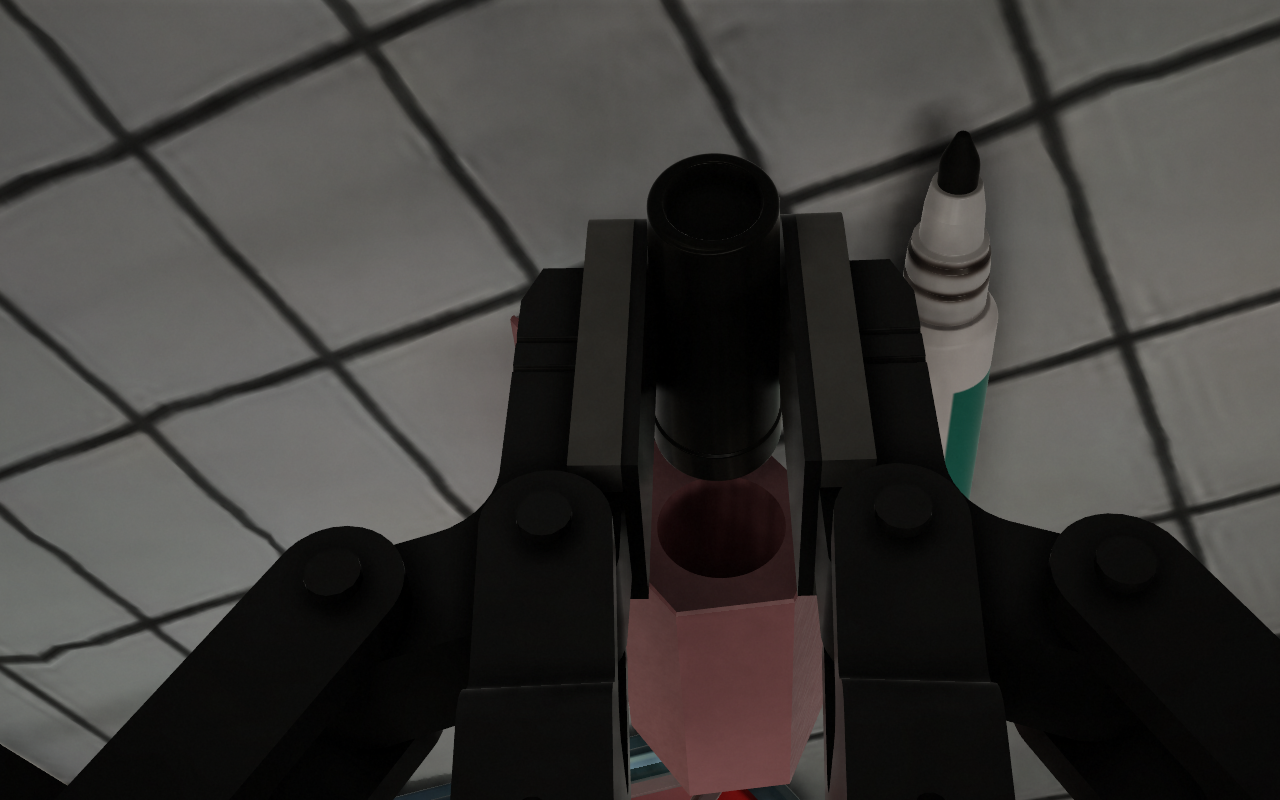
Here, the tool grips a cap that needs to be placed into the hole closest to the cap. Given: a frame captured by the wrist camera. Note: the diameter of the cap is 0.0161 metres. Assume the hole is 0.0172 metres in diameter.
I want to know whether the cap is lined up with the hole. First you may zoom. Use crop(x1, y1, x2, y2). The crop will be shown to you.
crop(390, 60, 1010, 680)
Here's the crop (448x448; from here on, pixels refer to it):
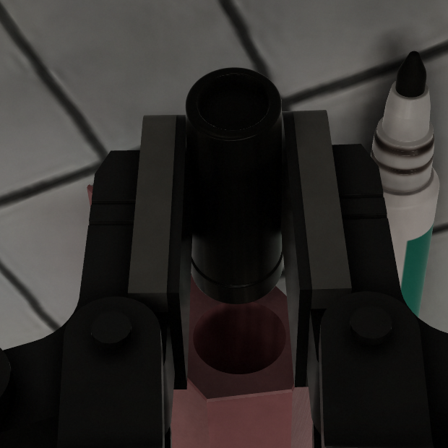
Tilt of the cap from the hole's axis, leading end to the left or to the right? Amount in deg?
left, 1 degree
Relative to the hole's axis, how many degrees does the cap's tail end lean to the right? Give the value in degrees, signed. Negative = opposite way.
1
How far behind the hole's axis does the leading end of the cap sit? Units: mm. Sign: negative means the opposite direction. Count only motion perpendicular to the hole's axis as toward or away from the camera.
2.7
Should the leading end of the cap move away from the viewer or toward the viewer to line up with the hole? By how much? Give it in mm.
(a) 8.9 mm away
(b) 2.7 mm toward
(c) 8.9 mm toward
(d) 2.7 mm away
b
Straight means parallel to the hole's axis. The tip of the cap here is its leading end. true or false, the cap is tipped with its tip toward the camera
false
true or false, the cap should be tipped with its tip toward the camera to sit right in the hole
true
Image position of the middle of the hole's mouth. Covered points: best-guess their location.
x=239, y=336
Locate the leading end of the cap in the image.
x=236, y=266
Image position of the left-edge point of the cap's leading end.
x=190, y=267
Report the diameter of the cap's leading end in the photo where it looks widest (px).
92 px
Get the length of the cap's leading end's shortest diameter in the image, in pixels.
78 px
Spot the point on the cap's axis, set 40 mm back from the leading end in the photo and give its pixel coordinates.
x=233, y=117
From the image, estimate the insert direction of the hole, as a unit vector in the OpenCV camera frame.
[0.06, 0.68, 0.73]
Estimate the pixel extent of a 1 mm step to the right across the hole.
5.4
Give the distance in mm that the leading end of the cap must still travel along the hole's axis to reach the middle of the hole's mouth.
16.5 mm
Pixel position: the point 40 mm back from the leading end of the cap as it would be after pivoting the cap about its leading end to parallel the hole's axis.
x=230, y=85
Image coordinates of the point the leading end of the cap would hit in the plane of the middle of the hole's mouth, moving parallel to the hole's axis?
x=238, y=324
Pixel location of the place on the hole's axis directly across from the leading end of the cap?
x=237, y=277
